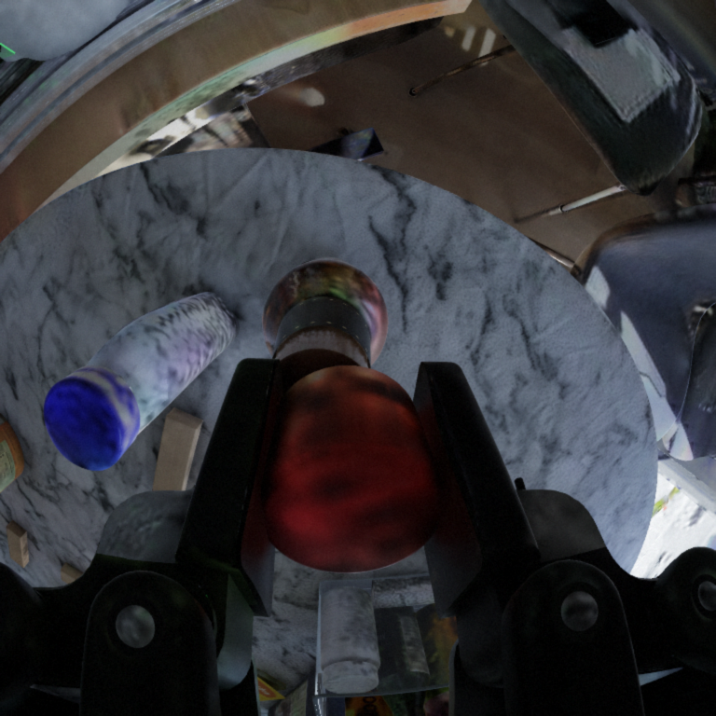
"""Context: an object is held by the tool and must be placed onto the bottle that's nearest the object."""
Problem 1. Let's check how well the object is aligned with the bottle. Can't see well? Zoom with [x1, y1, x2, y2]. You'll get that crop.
[170, 320, 460, 610]
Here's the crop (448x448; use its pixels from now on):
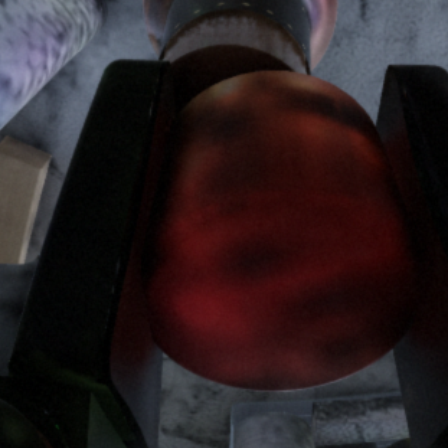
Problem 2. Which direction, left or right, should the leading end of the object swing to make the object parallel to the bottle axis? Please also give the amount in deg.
right, 0.5°
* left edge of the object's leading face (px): (158, 174)
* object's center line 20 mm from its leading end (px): (283, 303)
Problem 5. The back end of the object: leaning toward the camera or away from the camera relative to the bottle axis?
away
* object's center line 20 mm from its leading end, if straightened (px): (281, 285)
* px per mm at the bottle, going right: 8.6
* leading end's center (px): (271, 174)
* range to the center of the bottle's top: 6.6 cm
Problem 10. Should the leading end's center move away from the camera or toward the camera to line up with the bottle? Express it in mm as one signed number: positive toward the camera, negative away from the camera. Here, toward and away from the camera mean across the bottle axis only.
3.7
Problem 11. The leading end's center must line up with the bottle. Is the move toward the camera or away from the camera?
toward
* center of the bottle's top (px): (228, 133)
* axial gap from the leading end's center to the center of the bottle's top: 3.1 mm
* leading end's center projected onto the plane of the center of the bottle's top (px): (270, 162)
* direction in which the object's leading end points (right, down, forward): [-0.08, -0.38, 0.92]
